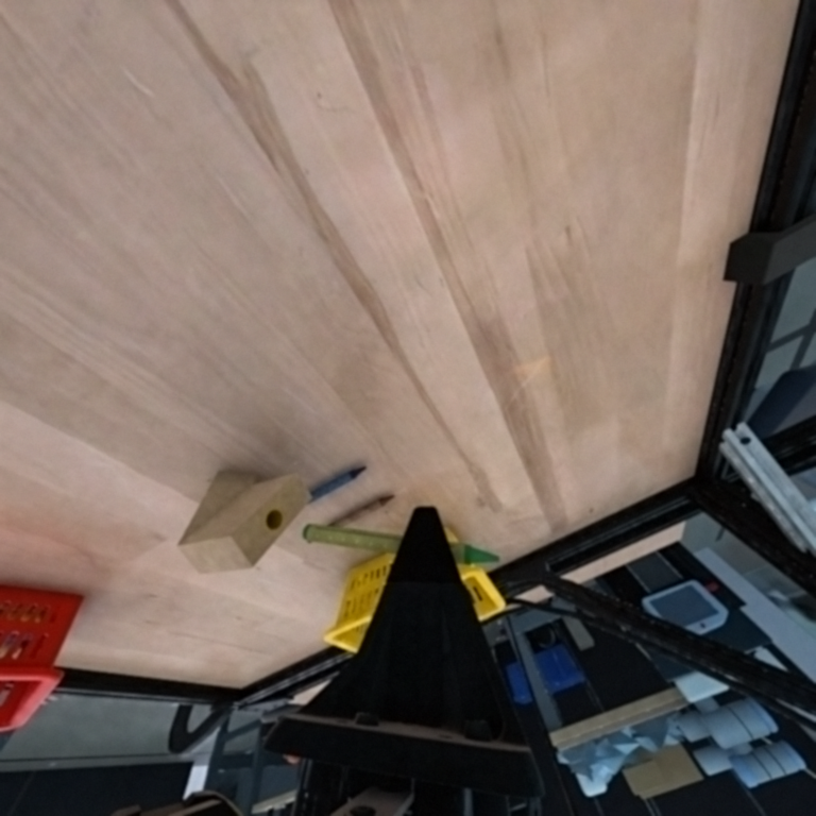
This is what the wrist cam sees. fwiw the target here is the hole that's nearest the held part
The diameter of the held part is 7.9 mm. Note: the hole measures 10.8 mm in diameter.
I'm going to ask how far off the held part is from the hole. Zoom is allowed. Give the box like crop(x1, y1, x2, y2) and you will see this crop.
crop(220, 470, 380, 630)
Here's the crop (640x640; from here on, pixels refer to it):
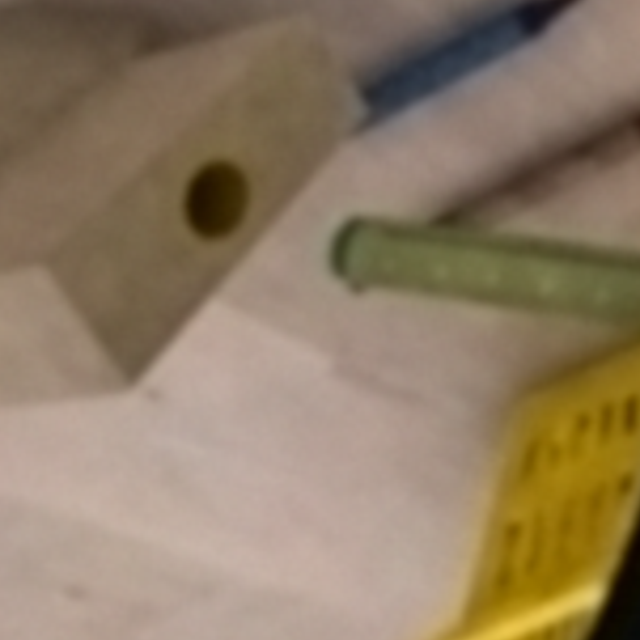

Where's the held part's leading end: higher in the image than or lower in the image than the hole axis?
lower

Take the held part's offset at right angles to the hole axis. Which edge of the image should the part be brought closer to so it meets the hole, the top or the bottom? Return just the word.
top

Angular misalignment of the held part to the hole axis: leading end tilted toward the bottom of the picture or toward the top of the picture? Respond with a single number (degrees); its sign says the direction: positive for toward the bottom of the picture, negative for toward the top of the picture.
-14

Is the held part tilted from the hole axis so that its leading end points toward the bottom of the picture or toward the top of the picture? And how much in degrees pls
up, 14 deg

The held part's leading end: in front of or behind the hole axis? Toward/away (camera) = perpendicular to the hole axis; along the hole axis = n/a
in front

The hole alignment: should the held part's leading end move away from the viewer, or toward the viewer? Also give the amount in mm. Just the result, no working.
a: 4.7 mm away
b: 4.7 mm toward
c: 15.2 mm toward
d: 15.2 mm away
a

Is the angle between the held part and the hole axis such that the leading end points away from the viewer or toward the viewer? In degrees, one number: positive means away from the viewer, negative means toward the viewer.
-9

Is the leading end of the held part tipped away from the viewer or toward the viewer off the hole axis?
toward

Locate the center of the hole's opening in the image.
(217, 199)

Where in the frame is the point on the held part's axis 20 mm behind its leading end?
(487, 267)

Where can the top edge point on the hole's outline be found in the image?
(217, 159)

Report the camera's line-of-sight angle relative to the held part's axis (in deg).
55 deg

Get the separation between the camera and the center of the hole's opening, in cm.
18.0 cm

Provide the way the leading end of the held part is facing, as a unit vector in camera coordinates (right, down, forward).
[-0.96, 0.02, 0.29]

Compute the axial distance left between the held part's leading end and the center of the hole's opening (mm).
29.1 mm

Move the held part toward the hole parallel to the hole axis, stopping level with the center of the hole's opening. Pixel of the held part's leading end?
(187, 274)

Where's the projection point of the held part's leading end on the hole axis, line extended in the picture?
(371, 168)
